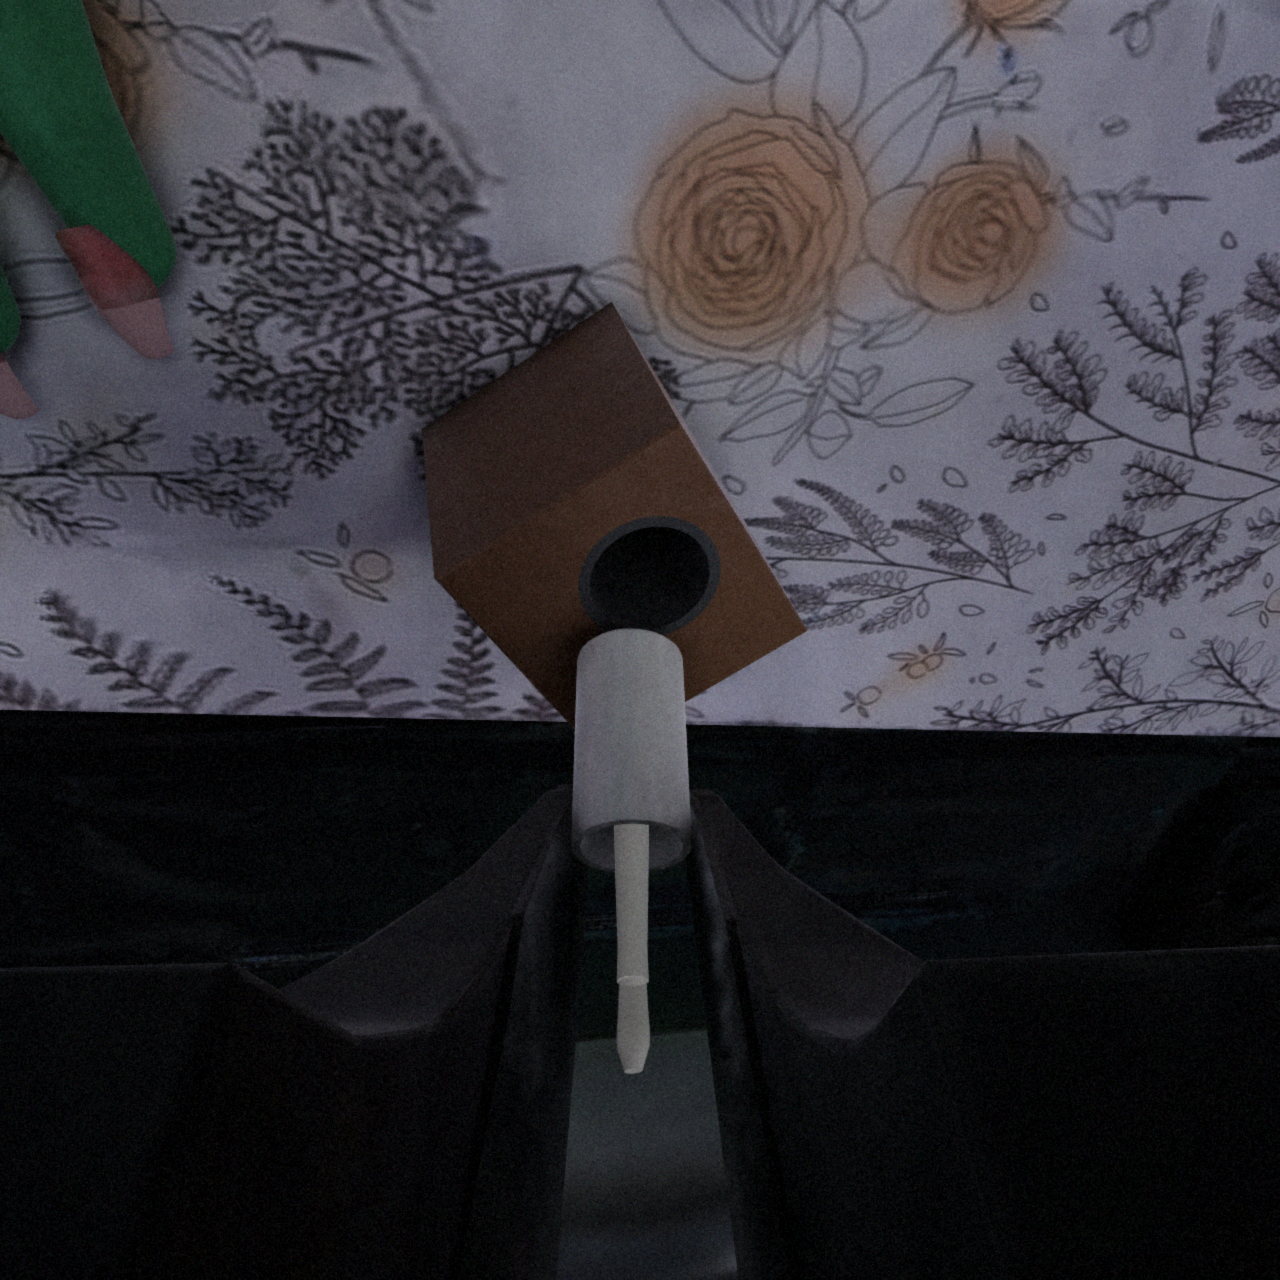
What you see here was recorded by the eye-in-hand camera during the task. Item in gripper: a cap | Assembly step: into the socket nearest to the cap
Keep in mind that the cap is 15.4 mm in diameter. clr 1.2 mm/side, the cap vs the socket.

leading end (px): x=630, y=657
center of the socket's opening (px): x=650, y=580
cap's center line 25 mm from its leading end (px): x=631, y=810
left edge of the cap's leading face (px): x=579, y=665
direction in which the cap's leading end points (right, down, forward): [-0.01, -0.79, 0.62]
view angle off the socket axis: 36°
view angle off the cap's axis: 53°
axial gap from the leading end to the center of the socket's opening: 6 mm
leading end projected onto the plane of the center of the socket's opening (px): x=622, y=634
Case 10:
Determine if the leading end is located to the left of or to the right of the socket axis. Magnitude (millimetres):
7 mm left
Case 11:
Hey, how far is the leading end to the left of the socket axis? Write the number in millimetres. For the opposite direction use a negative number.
7
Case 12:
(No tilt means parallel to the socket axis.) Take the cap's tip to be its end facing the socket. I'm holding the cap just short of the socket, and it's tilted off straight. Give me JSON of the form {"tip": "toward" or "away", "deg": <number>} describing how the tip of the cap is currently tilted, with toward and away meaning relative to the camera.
{"tip": "toward", "deg": 12}
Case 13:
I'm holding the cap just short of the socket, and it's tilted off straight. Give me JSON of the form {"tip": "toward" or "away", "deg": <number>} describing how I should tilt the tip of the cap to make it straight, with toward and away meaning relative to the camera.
{"tip": "away", "deg": 12}
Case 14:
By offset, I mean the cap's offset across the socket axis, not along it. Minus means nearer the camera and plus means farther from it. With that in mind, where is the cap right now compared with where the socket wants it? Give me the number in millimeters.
+8 mm
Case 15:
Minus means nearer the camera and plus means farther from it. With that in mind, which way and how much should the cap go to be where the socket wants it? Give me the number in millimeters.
-8 mm
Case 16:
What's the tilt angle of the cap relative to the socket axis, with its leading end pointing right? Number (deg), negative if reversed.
14
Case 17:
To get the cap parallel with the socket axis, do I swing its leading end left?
yes
